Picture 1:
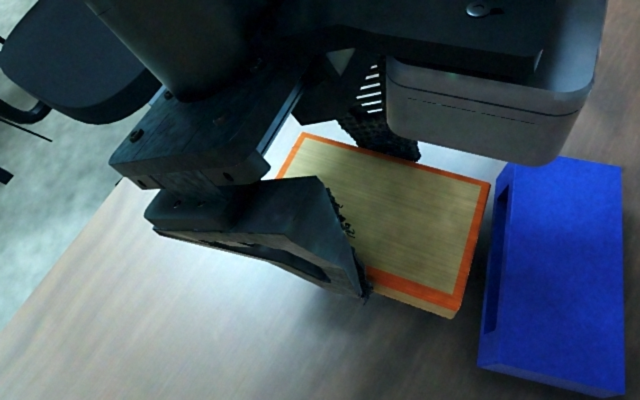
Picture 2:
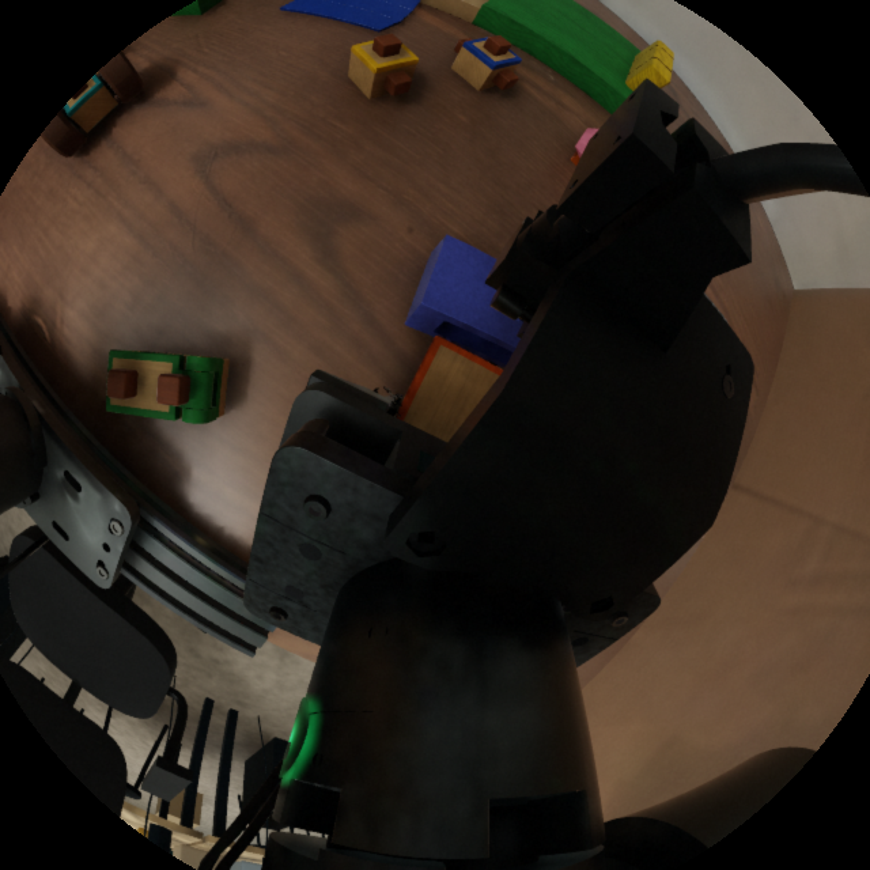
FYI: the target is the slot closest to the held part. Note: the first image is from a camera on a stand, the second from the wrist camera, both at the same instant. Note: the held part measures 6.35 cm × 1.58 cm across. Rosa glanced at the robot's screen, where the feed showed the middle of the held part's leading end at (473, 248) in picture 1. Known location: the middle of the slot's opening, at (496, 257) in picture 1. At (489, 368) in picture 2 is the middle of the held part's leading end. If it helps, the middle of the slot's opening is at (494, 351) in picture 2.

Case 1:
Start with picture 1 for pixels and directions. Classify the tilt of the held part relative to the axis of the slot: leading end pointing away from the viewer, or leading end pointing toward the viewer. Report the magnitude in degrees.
7 deg toward
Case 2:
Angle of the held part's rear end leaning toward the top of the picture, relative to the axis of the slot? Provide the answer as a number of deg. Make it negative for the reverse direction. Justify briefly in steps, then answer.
Leading end at (473, 248)
50 mm back along its center line: (364, 214)
If it were straight, that would be at (360, 224)
The difference has a component of 11.3 px toward the top of the picture
At about 2.19 px/mm, that's 11.3 / 2.19 = 5.2 mm
Its rear end leans asin(5.2 / 50) = 6° that way, so its leading end points toward the bottom of the picture
Answer: 6
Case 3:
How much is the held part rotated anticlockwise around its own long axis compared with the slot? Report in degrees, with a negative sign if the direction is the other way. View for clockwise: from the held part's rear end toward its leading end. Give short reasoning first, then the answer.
Across its leading end, its midline runs from (456, 314) to (487, 191)
Matched to the slot, that would run from (454, 318) to (490, 186)
So it's rolled about 10° anticlockwise
Answer: 10
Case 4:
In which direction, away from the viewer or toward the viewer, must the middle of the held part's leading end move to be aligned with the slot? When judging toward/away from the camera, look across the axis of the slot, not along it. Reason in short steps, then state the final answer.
Picture 1: leading end at (473, 248), slot at (496, 257)
Picture 2: leading end at (489, 368), slot at (494, 351)
Let g be the gap along the axis, d the offset away from picture 1's camera, and s the offset downward in picture 1
s ≈ -1.7 mm
In picture 1 it looks 9.8 mm out along the axis: 0.97 g + 0.25 d = 9.8
In picture 2 it looks -0.1 mm across the axis (right is positive): -0.7 d + 0.71 s = -0.1
Solving: g = 10.5 mm, d = -1.6 mm
Answer: away
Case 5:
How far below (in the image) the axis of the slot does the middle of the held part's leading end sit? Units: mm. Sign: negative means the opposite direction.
-1.7
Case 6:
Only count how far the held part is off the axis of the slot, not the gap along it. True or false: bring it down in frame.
True
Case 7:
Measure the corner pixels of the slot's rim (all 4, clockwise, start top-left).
(509, 182), (495, 329), (483, 335), (497, 198)
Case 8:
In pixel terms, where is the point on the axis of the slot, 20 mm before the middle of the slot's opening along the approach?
(449, 247)
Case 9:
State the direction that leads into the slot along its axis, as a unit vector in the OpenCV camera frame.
[0.97, 0.20, -0.15]
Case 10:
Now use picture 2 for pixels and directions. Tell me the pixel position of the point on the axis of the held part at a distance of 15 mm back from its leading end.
(478, 394)
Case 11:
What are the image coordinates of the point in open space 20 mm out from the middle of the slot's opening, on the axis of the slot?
(485, 386)
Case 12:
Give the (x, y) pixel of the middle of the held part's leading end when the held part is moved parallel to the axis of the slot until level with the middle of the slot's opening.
(494, 349)
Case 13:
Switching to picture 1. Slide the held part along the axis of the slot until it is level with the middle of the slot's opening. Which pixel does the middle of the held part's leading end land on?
(498, 253)
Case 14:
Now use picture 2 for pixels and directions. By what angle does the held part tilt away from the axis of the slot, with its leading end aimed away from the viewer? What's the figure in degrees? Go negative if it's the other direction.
-1
